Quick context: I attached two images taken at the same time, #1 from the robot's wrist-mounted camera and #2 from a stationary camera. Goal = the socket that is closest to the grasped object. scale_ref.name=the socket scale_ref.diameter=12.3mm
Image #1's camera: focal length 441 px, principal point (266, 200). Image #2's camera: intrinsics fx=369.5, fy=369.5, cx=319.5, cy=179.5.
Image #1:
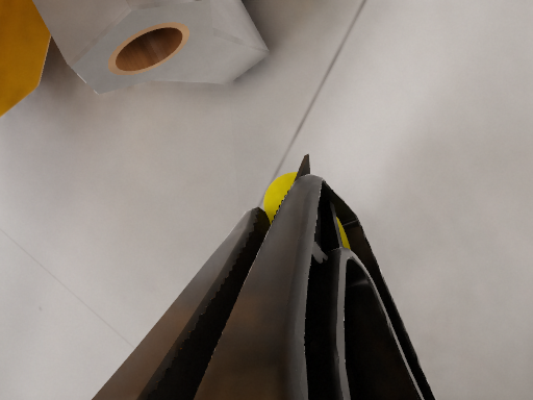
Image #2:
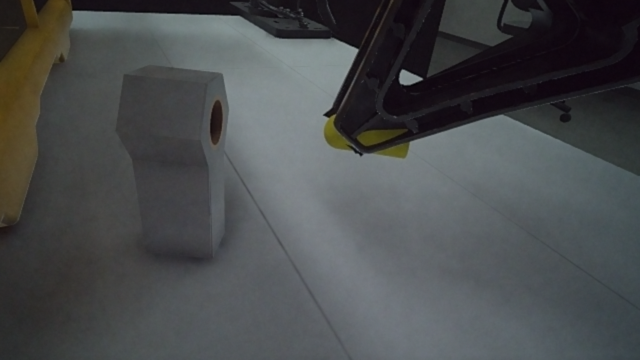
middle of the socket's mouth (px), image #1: (149, 50)
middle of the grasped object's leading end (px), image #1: (283, 174)
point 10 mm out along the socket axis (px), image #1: (178, 102)
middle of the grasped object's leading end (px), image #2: (323, 130)
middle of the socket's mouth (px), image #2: (216, 122)
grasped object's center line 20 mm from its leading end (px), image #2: (391, 135)
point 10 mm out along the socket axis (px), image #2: (253, 126)
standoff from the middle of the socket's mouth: 29.2 mm
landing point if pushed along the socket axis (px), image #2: (225, 119)
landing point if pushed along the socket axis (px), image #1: (196, 17)
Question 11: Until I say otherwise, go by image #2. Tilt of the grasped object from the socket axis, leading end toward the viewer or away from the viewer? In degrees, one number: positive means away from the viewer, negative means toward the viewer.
6
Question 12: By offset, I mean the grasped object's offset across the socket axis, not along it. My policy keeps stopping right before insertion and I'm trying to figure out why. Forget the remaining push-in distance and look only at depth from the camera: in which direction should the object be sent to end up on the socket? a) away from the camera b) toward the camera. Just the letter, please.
b
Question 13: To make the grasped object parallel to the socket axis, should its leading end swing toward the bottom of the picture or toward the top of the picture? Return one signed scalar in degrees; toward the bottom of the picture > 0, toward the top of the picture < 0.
-1
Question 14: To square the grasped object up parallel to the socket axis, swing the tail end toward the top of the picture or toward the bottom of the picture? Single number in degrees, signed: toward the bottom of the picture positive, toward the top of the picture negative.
1
